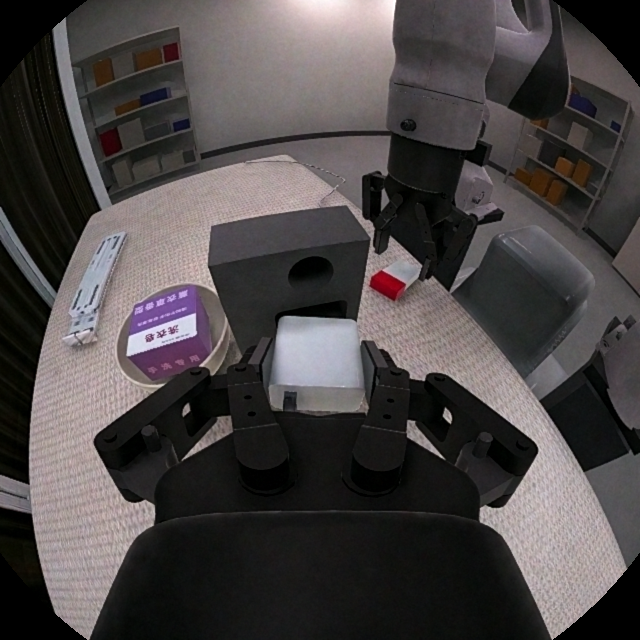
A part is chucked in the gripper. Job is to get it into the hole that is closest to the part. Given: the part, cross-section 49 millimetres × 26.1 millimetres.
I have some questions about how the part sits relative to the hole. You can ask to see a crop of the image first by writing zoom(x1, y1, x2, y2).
zoom(200, 270, 390, 460)
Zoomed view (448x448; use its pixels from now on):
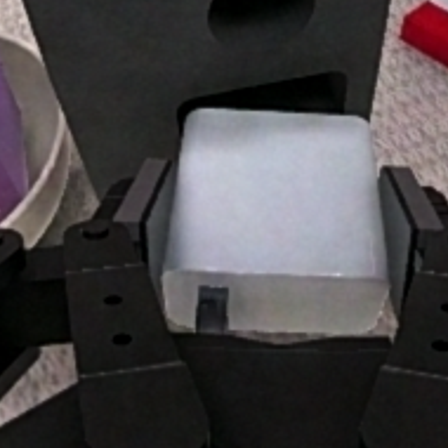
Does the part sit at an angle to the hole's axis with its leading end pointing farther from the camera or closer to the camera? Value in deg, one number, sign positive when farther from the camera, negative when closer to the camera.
10.7
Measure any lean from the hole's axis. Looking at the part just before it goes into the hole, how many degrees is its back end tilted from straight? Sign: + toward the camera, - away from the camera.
+10.7°
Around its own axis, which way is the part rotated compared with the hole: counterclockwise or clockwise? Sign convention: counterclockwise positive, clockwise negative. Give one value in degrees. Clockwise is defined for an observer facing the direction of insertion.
-4.3
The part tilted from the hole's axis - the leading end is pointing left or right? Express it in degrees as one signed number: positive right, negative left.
13.4
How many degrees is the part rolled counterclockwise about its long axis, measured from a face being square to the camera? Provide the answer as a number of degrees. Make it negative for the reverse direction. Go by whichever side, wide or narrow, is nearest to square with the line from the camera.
-2.7
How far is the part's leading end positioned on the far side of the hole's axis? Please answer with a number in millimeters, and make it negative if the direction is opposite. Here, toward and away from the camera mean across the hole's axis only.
-4.7
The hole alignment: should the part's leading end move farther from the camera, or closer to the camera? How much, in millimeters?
farther, 4.7 mm
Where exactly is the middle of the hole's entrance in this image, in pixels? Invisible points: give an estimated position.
(264, 115)
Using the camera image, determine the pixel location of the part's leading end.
(276, 146)
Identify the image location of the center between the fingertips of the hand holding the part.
(277, 207)
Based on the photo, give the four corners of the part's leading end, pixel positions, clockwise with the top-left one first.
(184, 105), (374, 115), (359, 181), (188, 173)
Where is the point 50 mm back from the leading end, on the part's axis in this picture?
(274, 308)
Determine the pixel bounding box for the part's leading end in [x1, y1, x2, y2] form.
[184, 105, 374, 181]
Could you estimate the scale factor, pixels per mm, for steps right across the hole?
3.4
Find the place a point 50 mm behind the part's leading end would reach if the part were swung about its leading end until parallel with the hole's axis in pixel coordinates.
(331, 314)
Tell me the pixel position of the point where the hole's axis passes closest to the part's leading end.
(277, 156)
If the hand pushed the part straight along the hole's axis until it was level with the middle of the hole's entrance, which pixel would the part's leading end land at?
(263, 104)
